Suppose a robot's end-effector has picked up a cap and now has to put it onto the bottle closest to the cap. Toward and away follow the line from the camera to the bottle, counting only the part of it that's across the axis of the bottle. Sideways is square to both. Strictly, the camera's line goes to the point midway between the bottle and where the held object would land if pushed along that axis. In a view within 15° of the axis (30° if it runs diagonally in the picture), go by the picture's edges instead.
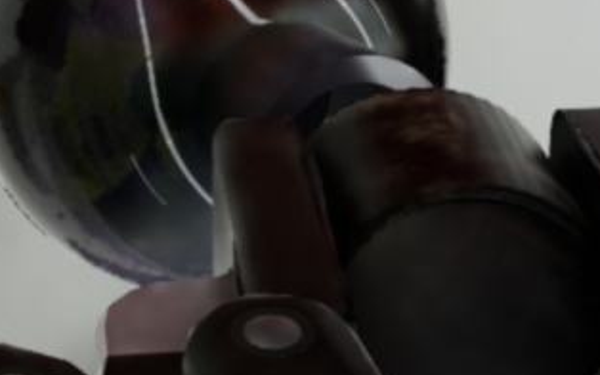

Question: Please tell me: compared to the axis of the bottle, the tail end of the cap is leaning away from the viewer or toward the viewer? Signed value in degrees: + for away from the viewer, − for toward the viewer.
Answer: -7
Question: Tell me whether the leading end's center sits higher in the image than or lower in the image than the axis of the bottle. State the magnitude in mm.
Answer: Lower, 0.5 mm
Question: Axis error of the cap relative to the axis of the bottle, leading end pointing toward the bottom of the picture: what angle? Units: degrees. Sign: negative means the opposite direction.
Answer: -15
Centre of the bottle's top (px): (353, 161)
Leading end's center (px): (413, 213)
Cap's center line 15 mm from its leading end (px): (449, 296)
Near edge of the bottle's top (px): (275, 101)
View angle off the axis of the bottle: 32 deg
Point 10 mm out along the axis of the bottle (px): (398, 195)
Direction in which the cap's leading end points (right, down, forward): [-0.03, -0.35, 0.94]
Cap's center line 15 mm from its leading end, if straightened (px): (492, 274)
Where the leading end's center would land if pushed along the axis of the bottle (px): (361, 173)
